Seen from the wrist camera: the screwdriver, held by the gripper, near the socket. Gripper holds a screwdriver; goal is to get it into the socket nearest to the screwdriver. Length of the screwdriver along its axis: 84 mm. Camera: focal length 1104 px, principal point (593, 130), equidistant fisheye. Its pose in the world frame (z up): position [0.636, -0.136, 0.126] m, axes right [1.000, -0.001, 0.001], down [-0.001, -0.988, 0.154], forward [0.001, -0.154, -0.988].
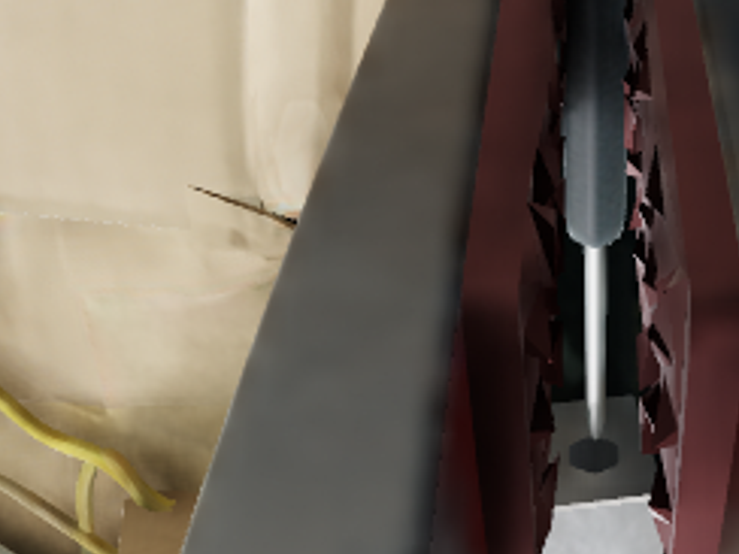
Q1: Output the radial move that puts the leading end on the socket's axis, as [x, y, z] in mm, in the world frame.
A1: [-0.2, -0.5, 1.6]
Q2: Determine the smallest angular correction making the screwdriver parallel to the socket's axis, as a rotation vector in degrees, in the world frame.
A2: [-18, 0, 0]
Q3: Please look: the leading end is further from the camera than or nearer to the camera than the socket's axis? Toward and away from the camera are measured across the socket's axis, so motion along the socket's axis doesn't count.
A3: Further
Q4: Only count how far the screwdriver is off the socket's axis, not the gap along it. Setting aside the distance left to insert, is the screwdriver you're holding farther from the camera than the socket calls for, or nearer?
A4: Farther
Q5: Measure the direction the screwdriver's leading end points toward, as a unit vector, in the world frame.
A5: [0.01, -0.82, -0.57]
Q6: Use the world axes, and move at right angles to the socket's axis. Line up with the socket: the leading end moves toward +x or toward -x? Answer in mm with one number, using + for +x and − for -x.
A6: -0.2
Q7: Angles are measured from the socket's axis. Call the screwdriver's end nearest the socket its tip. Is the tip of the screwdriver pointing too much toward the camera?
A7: No
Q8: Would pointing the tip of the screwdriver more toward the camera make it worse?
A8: No
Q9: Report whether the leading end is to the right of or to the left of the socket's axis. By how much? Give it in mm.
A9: Right, 0.2 mm
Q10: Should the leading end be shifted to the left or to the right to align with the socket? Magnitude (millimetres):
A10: Left, 0.2 mm
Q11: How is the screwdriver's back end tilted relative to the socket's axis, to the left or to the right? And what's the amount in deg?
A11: 0 degrees
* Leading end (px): (596, 436)
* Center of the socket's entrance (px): (593, 454)
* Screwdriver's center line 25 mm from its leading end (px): (594, 287)
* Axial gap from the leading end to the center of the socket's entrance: 1.0 mm
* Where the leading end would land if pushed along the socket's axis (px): (596, 443)
